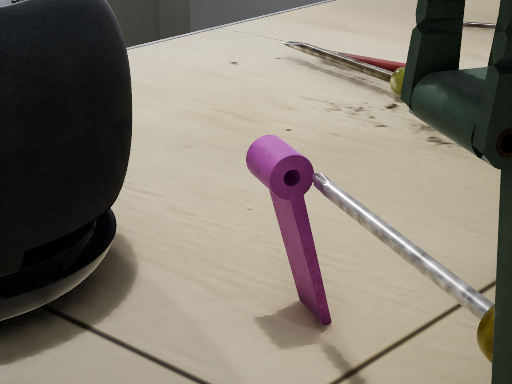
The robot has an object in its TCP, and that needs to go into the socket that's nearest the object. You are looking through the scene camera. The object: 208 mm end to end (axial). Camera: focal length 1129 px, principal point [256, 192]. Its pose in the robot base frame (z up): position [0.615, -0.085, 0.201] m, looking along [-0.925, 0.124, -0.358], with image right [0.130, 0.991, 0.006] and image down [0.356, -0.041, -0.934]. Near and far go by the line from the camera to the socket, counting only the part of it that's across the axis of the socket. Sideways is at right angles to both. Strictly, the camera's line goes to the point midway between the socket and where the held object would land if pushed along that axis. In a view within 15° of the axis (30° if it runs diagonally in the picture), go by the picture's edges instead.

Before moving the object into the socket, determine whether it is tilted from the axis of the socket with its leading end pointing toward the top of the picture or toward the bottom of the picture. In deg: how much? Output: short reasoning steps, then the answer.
Leading end at [313, 175]
50 mm back along its center line: [376, 225]
If it were straight, that would be at [376, 226]
The difference has a component of 1.0 px toward the top of the picture
At about 3.14 px/mm, that's 1.0 / 3.14 = 0.3 mm
Its back end leans asin(0.3 / 50) = 0° that way
Answer: 0 degrees
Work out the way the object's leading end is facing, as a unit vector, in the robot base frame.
[-0.97, -0.23, -0.01]
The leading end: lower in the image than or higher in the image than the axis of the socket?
higher
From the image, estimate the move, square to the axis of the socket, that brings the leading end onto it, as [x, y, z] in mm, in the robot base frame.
[1.8, -7.7, -0.2]
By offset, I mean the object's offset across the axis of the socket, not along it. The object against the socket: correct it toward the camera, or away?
toward the camera
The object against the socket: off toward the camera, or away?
away
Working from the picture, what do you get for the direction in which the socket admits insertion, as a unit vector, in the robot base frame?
[-0.97, -0.23, 0.00]
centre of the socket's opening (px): [292, 177]
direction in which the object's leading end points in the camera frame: [-0.36, -0.33, 0.87]
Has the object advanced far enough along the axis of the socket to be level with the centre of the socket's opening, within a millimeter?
yes
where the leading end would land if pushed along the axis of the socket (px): [312, 174]
